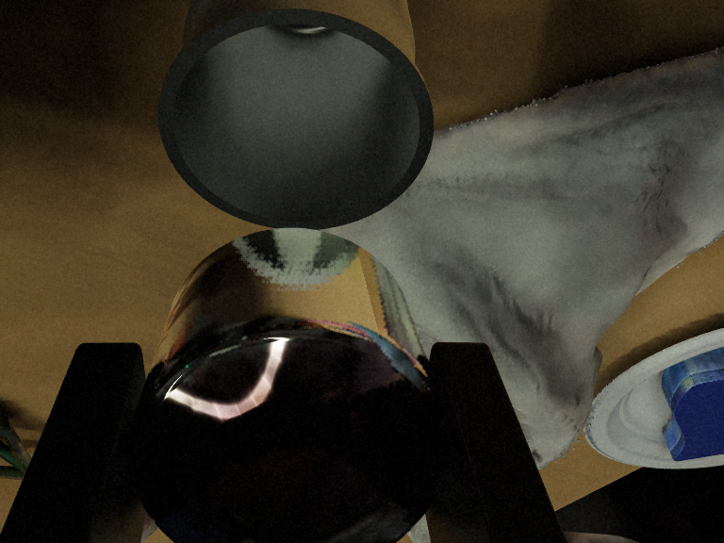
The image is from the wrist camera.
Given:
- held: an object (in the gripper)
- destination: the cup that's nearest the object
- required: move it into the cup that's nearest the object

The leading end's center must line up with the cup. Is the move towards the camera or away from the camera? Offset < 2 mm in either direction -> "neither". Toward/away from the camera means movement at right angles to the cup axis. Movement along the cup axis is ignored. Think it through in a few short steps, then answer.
Leading end at (291, 340), cup at (298, 135)
Gap along the axis ≈ 55.3 mm
Pushed straight in, it lands at (299, 119)
Its miss has a component of 15.4 px towards the camera
Scale that way ≈ 3.83 px/mm
Offset = 15.4 / 3.83 = 4.0 mm
Answer: Away
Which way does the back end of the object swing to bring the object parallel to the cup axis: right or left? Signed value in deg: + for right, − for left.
-1
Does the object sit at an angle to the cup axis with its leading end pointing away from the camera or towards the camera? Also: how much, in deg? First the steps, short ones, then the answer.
If it were straight, the object would be seen about 56° from end-on
It's seen about 29° from end-on
Its back end leans 56 - 29 = 27° towards the camera, so its leading end points away from the camera
Answer: 27 degrees away
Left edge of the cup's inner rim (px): (173, 127)
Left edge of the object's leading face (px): (167, 337)
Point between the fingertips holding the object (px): (291, 394)
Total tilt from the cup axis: 27 degrees
